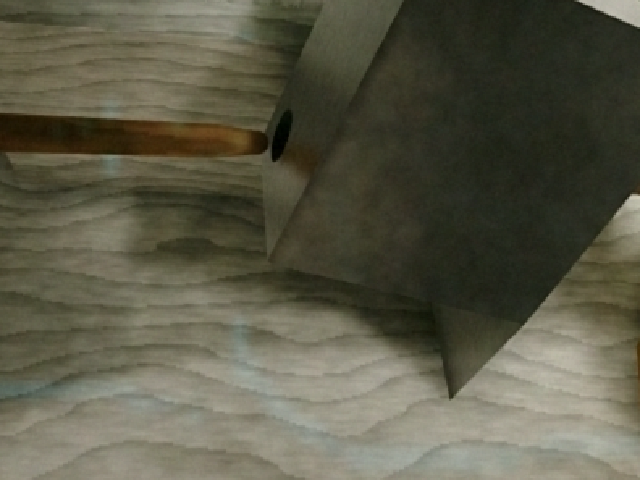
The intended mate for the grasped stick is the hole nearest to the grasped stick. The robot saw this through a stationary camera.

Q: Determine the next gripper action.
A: Tilt the grasped stick's back end 13.5° up in the image and 5.1° farther from the camera, pivoting on its leading end. Shift the grasped stick 2 mm up in the image and 3 mm closer to the camera. Then guide it straight in.
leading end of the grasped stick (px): (268, 143)
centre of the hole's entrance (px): (281, 135)
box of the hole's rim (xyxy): [270, 108, 292, 162]
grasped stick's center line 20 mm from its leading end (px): (130, 137)
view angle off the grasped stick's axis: 71.6°
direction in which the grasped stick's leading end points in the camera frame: [0.92, 0.06, 0.39]

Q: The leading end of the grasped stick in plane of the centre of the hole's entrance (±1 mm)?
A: yes
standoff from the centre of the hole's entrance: 1 mm
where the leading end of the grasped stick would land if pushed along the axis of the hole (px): (273, 144)
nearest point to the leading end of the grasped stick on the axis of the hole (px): (276, 133)
